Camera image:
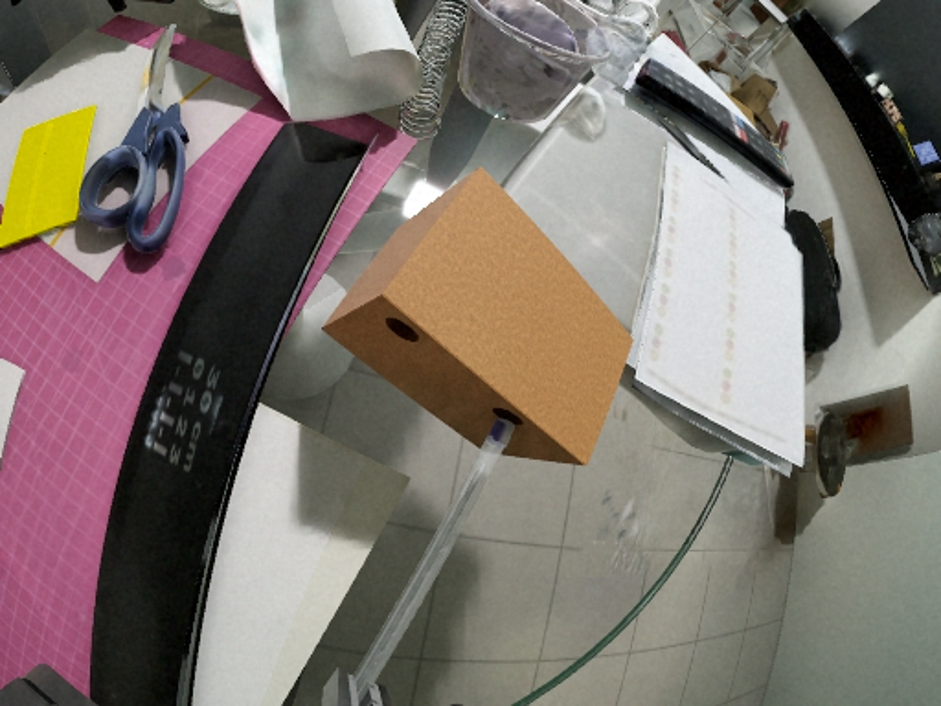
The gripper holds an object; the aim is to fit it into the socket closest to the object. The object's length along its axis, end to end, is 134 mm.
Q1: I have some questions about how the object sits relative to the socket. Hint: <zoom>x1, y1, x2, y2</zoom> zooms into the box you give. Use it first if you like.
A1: <zoom>400, 320, 590, 510</zoom>
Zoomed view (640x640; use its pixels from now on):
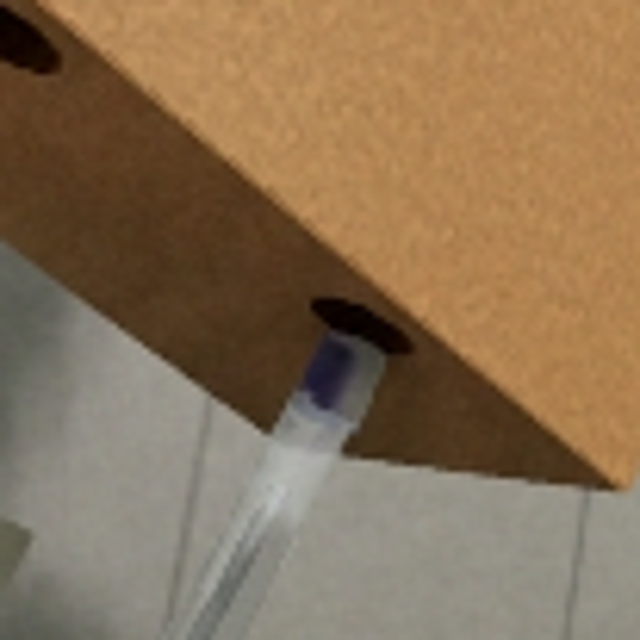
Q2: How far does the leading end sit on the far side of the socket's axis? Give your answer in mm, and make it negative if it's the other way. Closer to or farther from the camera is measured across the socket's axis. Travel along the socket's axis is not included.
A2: 6.6
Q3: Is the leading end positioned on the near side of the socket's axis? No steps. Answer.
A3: no
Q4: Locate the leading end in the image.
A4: [355, 345]
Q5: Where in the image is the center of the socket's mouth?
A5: [362, 327]
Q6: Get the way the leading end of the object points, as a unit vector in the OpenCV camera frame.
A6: [0.45, -0.79, 0.42]
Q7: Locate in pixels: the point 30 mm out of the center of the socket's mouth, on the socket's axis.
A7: [235, 579]
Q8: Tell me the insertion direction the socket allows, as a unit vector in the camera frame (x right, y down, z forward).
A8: [0.45, -0.80, 0.40]
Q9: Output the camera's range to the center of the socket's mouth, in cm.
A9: 15.5 cm
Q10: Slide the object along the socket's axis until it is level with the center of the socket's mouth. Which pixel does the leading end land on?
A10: [355, 345]
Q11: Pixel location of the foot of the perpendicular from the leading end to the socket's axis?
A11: [362, 327]
